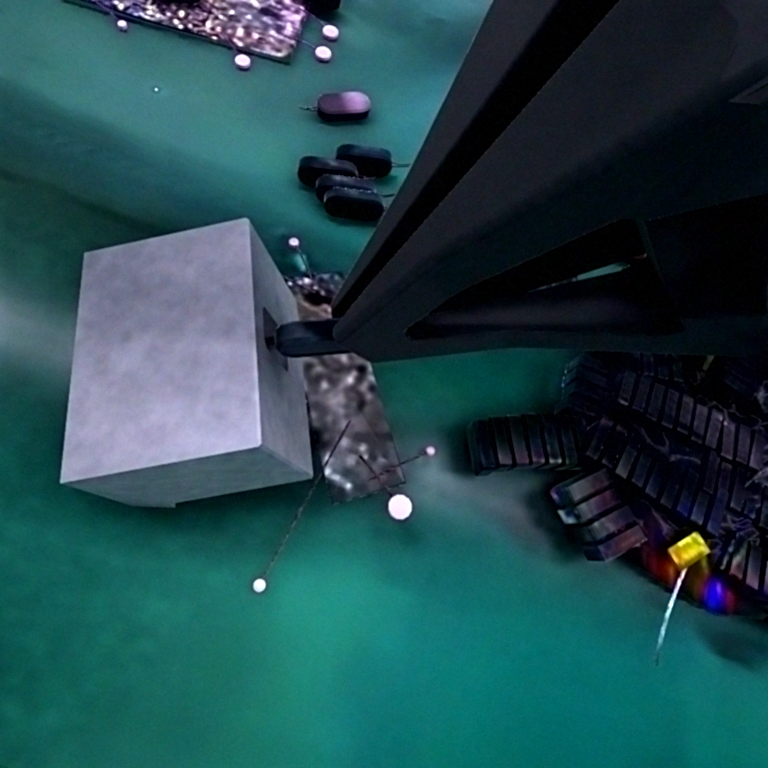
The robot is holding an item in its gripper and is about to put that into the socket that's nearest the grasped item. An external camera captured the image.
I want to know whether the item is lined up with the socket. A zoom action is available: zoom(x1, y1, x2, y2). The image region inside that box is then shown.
zoom(250, 270, 380, 400)
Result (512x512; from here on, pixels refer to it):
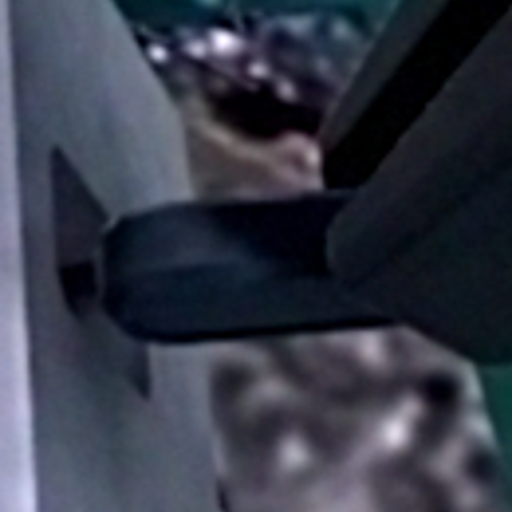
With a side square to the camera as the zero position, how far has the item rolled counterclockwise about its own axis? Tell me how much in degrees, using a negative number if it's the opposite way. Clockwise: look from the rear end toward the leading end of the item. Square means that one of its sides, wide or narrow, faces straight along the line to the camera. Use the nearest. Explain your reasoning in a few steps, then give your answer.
Across its leading end, its midline runs from (97, 241) to (101, 323)
Square to the camera, that would run from (94, 237) to (104, 326)
So it's rolled about 23° clockwise
Answer: -23
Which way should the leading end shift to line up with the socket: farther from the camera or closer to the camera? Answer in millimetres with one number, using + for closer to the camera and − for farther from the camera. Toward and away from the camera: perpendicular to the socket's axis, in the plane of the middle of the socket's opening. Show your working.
Leading end at (99, 282), socket at (103, 277)
Gap along the axis ≈ 0.4 mm
Pushed straight in, it lands at (92, 283)
Its miss has a component of 12.4 px closer to the camera
Scale that way ≈ 4.74 px/mm
Offset = 12.4 / 4.74 = 2.6 mm
Answer: -2.6
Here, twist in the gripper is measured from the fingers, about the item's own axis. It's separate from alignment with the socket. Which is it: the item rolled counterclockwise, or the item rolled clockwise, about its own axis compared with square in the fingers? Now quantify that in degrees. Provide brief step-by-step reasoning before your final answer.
Across its leading end, its midline runs from (97, 241) to (101, 323)
Square in the fingers, that would run from (98, 245) to (100, 320)
So it's rolled about 11° counterclockwise
Answer: counterclockwise, 11 degrees
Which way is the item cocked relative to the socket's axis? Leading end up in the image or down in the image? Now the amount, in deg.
up, 7 degrees
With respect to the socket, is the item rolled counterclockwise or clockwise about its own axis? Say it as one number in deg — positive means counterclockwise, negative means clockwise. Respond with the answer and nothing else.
5
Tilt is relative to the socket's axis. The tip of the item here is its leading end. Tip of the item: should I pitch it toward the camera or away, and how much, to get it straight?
Away, 9°
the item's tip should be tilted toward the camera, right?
no
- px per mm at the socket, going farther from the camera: 4.6
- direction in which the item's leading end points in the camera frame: [-0.99, 0.09, -0.11]
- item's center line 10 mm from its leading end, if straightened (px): (270, 248)
